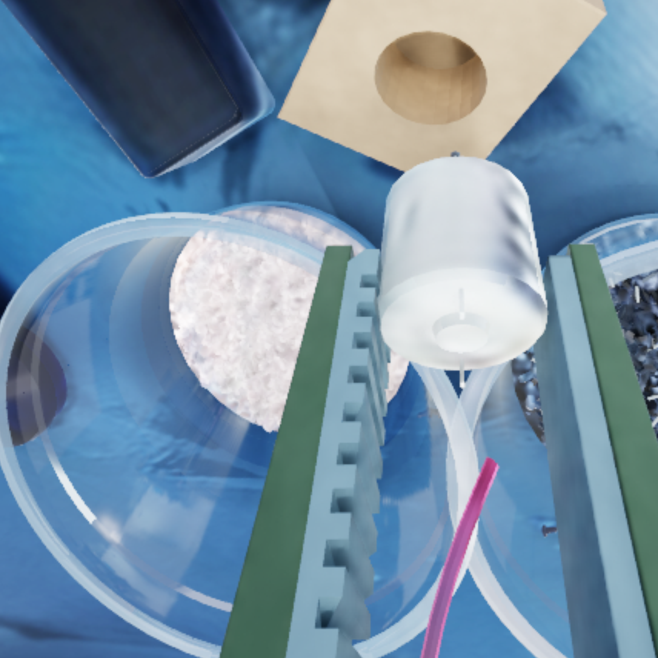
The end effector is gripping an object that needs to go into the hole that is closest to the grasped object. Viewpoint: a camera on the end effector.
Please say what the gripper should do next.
Swing the object's back end 4 deg to the left, pivoting on its leading end. Shift the object 7 mm to the left and 1 mm away from the viewer. Then slide it straight in.
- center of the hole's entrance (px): (430, 81)
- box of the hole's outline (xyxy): [374, 31, 487, 125]
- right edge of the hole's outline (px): (487, 87)
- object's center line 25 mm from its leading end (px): (459, 263)
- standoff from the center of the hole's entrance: 24 mm
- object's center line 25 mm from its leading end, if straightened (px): (447, 265)
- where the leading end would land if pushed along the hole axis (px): (460, 81)
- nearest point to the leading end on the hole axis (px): (419, 154)
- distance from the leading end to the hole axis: 7 mm
